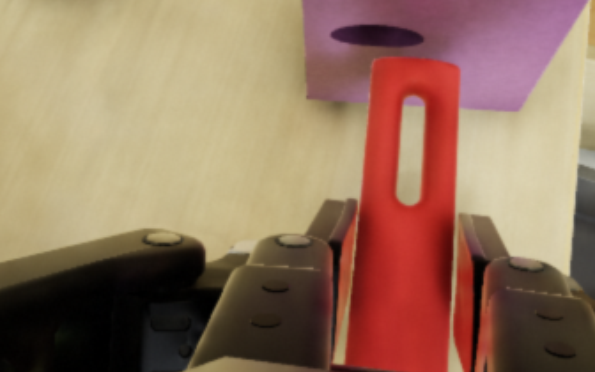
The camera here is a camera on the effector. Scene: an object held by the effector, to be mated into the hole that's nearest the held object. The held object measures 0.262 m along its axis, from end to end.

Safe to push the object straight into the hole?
Not yet. Tilt the object's back end 4° right and 2° toward the camera, pivoting on its leading end. Shift the object 10.0 mm left. Then push it straight in.
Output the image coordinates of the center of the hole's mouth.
[377, 35]
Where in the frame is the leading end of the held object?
[417, 60]
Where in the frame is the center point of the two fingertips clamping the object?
[402, 255]
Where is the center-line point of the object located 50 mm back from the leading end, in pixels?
[400, 271]
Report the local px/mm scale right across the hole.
4.0
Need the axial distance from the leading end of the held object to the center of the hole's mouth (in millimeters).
6.6 mm
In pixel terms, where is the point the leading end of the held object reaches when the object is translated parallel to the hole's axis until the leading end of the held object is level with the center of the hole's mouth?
[417, 37]
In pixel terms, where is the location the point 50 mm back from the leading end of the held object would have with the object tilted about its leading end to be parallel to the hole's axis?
[415, 270]
